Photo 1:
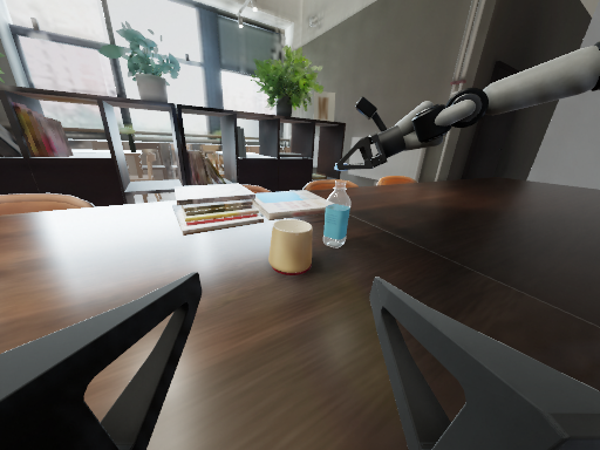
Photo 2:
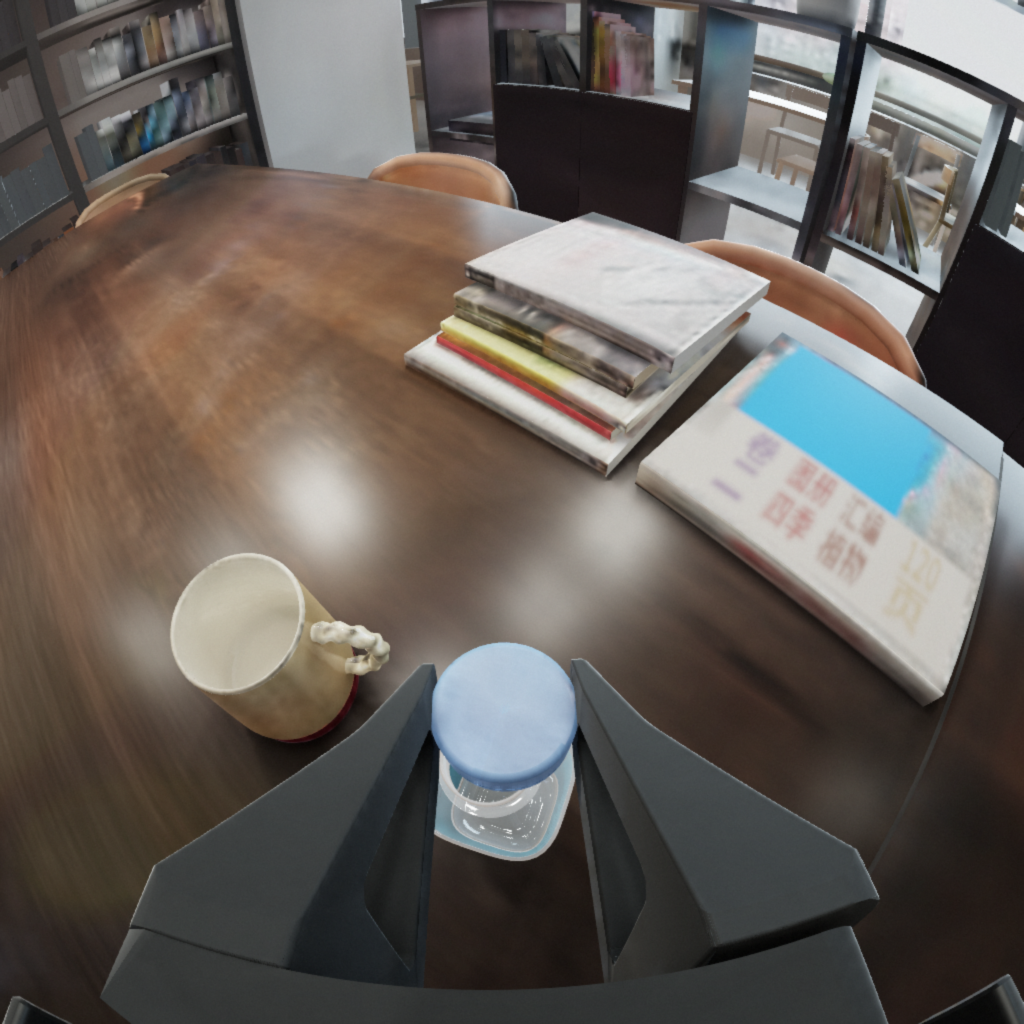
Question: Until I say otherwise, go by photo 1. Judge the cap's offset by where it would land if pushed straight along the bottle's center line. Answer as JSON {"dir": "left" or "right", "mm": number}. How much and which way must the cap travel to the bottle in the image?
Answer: {"dir": "right", "mm": 2}
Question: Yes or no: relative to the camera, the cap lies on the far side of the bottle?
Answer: Yes
